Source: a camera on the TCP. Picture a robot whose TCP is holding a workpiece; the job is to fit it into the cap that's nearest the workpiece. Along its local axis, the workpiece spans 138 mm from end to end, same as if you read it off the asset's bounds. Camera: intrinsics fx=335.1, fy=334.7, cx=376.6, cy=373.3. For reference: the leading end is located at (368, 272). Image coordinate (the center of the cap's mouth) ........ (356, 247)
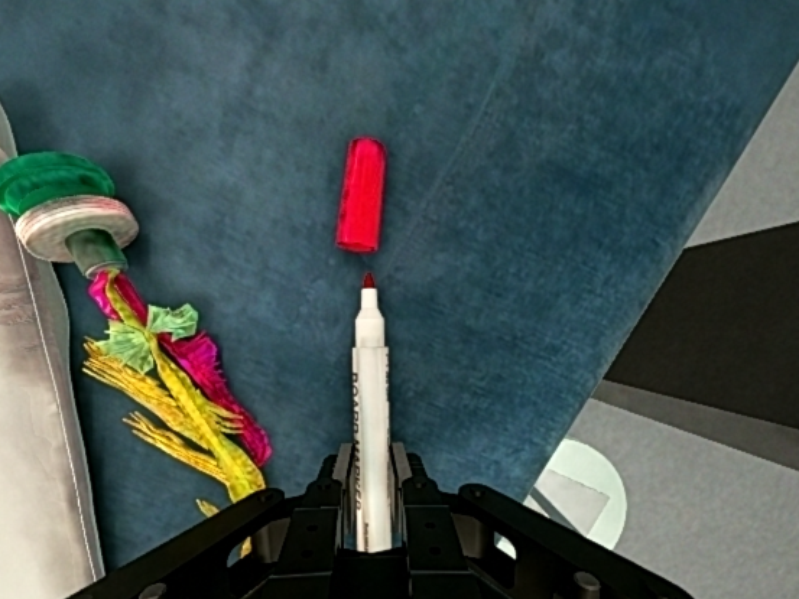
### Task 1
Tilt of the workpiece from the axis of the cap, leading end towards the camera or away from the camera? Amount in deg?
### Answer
Away, 4°
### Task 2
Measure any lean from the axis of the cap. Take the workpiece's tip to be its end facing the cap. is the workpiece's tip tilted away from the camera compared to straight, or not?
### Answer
yes
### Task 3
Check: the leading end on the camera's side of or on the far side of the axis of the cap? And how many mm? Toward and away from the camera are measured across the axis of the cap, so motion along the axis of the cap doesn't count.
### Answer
Unclear from this view: somewhere between 1.0 mm to the camera's side and 12.0 mm to the far side. A closer look or another angle would help.
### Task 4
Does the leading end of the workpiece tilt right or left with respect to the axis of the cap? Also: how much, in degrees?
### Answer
Left, 8°
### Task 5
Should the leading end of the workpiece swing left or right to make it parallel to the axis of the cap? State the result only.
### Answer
Right
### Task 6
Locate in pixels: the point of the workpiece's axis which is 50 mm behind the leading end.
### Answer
(371, 387)
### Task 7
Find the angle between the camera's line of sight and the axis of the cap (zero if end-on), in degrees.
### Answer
79°
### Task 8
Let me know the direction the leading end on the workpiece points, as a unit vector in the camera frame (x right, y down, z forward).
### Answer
[-0.02, -1.00, -0.09]
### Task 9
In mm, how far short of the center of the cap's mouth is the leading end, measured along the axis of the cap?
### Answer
9.3 mm
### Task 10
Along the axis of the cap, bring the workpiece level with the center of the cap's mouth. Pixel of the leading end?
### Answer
(371, 250)
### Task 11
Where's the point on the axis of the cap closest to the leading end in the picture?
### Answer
(354, 270)
